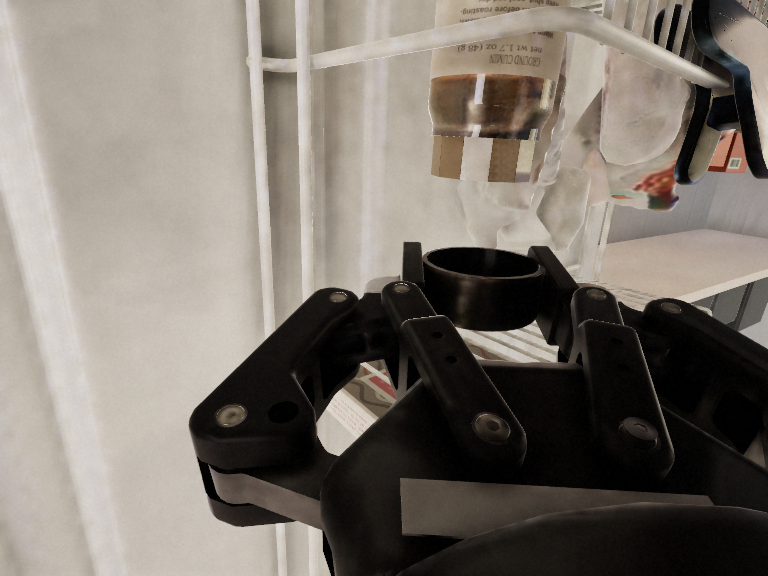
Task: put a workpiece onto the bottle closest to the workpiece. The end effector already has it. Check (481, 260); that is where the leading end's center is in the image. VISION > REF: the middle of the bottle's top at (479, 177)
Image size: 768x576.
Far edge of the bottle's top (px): (480, 175)
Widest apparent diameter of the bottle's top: 98 px
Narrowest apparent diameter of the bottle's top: 6 px
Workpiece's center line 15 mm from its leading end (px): (477, 298)
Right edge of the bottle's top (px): (530, 181)
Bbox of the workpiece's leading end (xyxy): [421, 246, 545, 279]
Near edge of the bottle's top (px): (478, 181)
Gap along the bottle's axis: 27.6 mm
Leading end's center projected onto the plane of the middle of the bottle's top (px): (492, 182)
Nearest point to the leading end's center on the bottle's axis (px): (471, 245)
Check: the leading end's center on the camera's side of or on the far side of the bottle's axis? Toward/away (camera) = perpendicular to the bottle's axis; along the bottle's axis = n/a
Camera's side
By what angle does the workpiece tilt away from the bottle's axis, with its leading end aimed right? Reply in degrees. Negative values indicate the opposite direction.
-1
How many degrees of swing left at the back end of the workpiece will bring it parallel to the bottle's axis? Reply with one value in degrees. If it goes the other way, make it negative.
1
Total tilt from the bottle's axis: 1°
